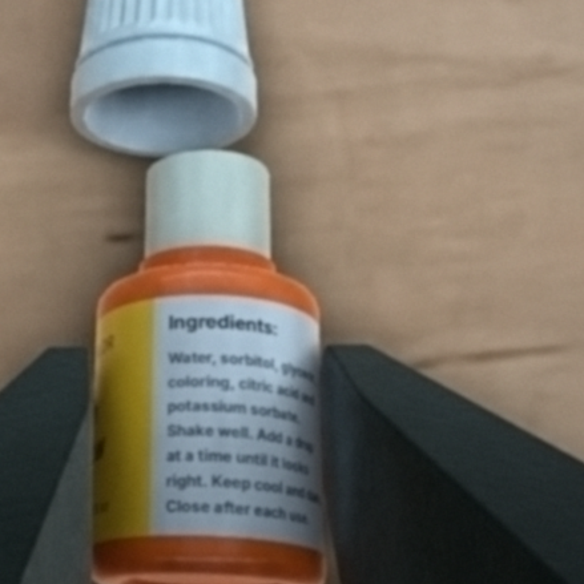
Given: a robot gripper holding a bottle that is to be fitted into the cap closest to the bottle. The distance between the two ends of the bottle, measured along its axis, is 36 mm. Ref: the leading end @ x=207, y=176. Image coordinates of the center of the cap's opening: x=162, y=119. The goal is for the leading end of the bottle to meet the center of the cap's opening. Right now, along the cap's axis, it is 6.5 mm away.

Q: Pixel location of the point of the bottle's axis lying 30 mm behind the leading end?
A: x=205, y=512
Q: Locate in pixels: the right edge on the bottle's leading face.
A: x=268, y=176
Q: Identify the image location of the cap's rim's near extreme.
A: x=161, y=82
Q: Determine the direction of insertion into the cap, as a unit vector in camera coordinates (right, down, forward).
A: [0.05, -0.94, 0.33]
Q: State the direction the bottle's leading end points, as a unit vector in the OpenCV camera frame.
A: [0.05, -0.94, 0.35]
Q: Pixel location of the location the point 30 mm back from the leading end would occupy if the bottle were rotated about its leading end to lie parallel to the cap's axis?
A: x=205, y=513
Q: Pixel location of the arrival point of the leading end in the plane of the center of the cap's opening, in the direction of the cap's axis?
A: x=207, y=110
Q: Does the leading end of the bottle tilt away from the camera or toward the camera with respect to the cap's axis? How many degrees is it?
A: away, 1°
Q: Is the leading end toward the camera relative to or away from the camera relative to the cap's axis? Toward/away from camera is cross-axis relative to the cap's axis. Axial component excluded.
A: toward
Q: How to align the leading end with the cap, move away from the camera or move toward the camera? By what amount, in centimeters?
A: away, 0.2 cm
